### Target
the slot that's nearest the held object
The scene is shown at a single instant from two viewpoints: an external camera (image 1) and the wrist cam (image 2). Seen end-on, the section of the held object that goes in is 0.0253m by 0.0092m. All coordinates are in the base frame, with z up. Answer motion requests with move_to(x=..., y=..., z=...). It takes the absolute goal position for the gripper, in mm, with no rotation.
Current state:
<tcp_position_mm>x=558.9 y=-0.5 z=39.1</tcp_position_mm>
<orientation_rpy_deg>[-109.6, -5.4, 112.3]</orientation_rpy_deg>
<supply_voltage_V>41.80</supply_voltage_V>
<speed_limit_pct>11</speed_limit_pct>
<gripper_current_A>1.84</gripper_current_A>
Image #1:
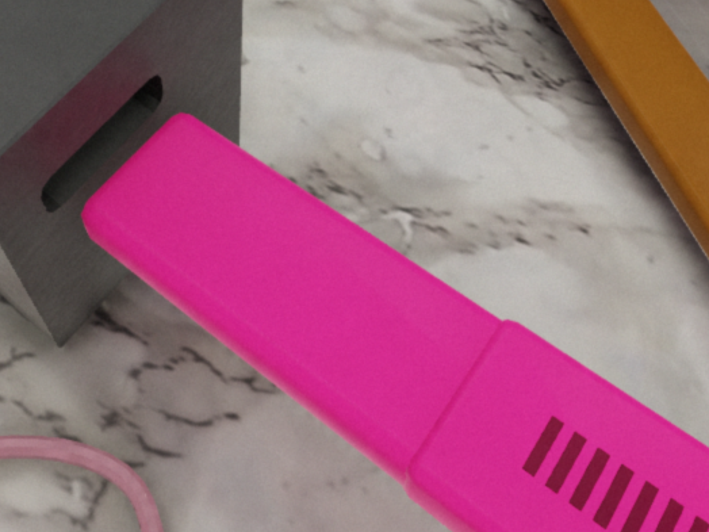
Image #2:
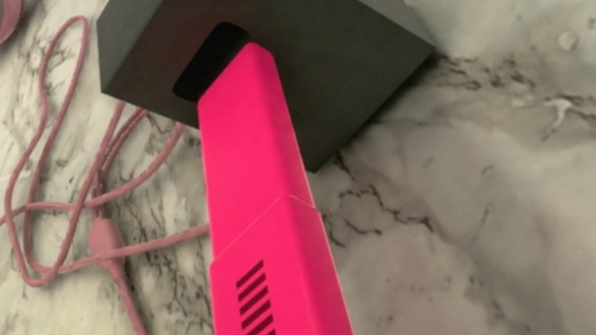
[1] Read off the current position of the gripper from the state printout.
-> x=558.9 y=-0.5 z=39.1
